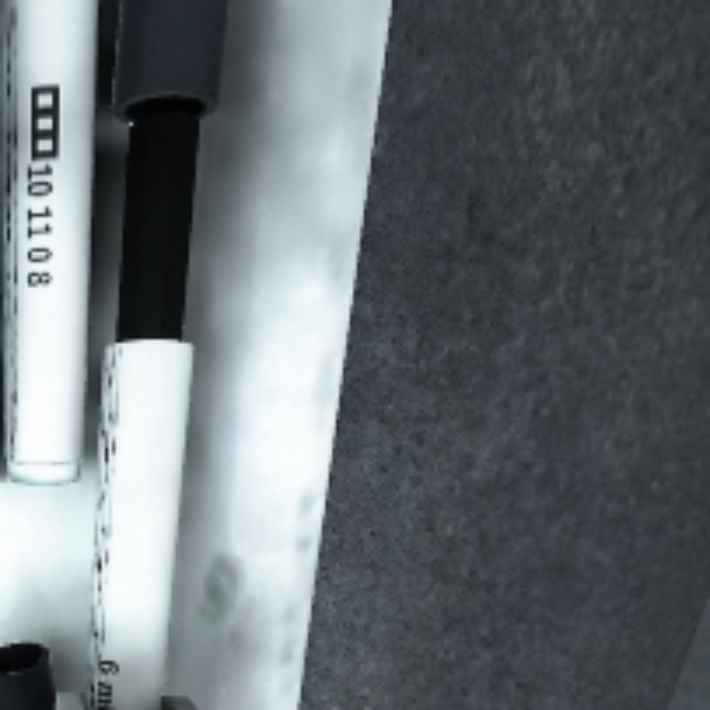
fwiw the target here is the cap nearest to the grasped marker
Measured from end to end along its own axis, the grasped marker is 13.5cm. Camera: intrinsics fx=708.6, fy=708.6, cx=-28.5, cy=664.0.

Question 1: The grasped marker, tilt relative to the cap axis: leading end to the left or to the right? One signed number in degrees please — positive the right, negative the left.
-2
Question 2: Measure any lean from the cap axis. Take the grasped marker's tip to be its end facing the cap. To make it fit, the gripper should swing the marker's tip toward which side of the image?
Right
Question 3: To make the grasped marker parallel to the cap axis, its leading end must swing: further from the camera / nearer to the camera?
nearer
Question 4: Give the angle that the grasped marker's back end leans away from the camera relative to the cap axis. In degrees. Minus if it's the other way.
-8
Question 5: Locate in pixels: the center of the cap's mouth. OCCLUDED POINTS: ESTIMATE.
(164, 107)
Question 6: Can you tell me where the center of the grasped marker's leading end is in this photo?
(164, 130)
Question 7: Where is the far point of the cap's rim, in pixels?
(163, 121)
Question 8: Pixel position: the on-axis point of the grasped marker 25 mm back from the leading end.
(153, 275)
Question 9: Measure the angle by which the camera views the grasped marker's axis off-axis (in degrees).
67
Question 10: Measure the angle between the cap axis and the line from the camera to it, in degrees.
74
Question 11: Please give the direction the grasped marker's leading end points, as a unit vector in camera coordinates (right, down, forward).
[0.02, -0.97, -0.24]
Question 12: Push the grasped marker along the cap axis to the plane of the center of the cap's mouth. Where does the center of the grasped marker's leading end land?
(167, 103)
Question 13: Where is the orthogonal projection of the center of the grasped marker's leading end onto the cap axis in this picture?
(162, 134)
